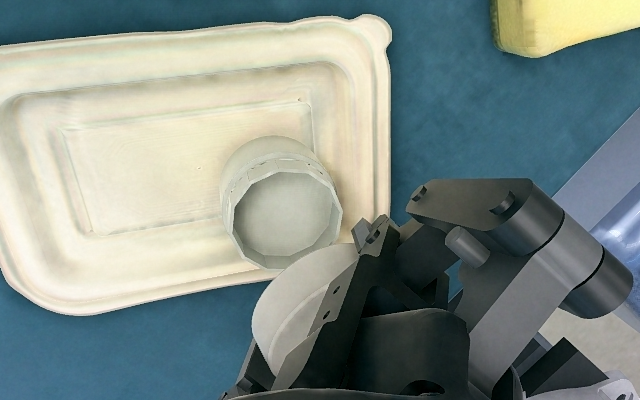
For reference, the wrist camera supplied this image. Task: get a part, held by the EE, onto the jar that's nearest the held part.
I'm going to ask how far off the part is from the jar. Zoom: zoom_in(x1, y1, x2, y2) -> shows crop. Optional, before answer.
zoom_in(130, 110, 420, 400)
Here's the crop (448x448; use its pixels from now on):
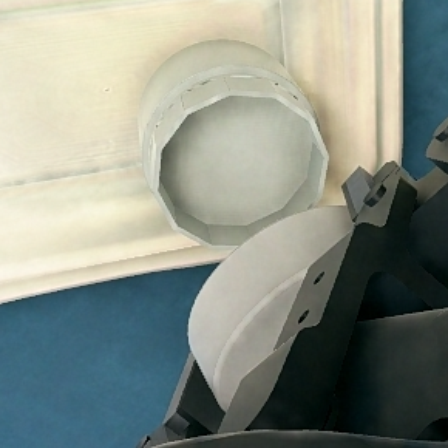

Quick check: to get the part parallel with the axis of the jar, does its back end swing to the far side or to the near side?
Near side

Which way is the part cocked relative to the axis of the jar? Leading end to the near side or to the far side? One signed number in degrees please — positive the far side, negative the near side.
-18

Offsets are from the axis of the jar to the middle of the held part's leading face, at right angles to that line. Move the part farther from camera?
No

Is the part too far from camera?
Yes

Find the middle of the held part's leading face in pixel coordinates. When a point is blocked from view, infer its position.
(291, 292)

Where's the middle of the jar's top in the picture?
(242, 174)

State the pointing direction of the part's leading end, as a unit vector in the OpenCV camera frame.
[-0.48, -0.55, 0.69]

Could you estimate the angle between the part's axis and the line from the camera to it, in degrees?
56°

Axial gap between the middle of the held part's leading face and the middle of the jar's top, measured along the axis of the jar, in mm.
29.5 mm

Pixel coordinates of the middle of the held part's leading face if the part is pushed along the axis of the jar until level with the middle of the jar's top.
(267, 231)

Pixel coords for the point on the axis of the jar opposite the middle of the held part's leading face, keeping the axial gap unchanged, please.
(263, 228)
